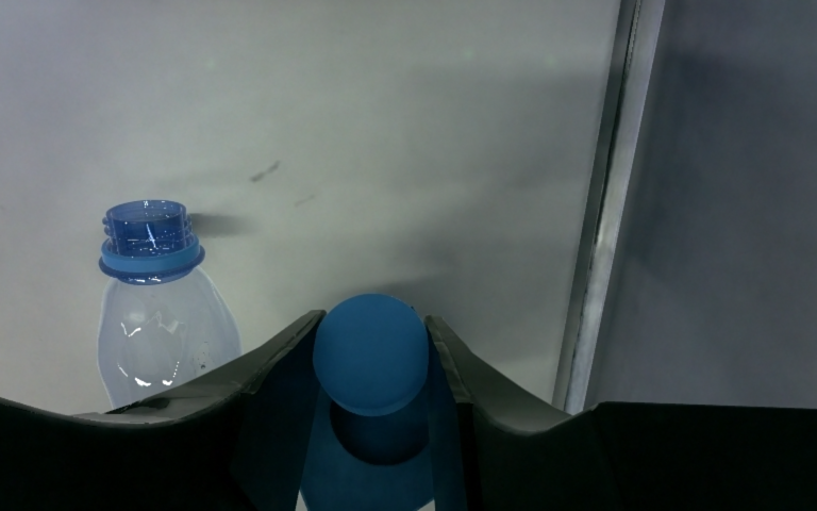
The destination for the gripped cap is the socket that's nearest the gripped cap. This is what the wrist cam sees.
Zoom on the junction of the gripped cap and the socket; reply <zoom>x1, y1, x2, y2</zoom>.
<zoom>260, 271, 500, 511</zoom>
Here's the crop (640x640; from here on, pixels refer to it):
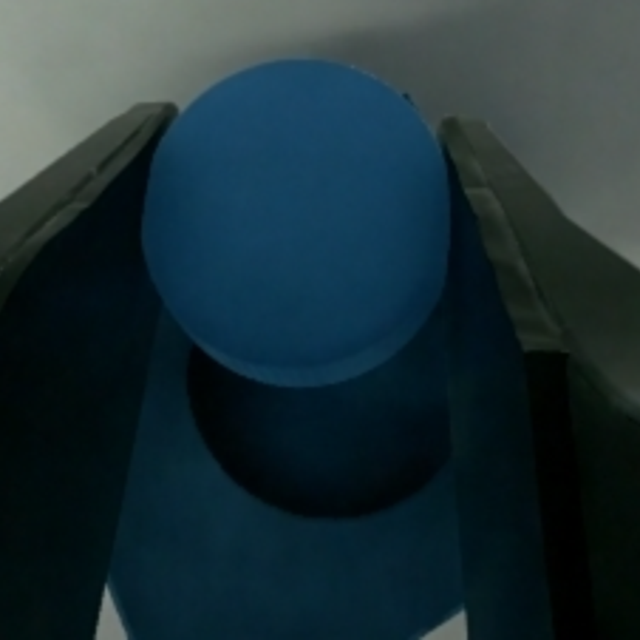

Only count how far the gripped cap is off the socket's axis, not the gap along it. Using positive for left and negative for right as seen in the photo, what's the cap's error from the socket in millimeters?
+6.4 mm

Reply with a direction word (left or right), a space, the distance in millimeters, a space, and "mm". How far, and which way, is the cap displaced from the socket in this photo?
left 6.4 mm

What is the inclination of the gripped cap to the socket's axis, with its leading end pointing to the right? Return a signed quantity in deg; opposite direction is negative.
+6.5

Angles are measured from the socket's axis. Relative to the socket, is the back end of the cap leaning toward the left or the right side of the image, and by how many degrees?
Toward the left side, 6.5 degrees

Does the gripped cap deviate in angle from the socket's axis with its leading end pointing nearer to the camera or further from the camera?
further

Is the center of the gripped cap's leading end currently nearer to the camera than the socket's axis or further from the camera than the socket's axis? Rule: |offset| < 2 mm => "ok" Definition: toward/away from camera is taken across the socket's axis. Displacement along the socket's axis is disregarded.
further

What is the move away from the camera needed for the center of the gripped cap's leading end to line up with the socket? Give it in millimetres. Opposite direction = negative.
-5.4
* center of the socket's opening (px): (333, 360)
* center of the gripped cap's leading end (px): (305, 231)
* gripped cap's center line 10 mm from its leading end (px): (296, 208)
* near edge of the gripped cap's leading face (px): (273, 385)
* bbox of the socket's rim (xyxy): [186, 221, 477, 518]
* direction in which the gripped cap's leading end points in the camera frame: [0.02, 0.44, 0.90]
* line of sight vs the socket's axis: 15.9°
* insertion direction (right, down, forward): [-0.12, 0.55, 0.83]
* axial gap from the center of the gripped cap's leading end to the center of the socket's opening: 26.6 mm
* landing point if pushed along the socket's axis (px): (293, 307)
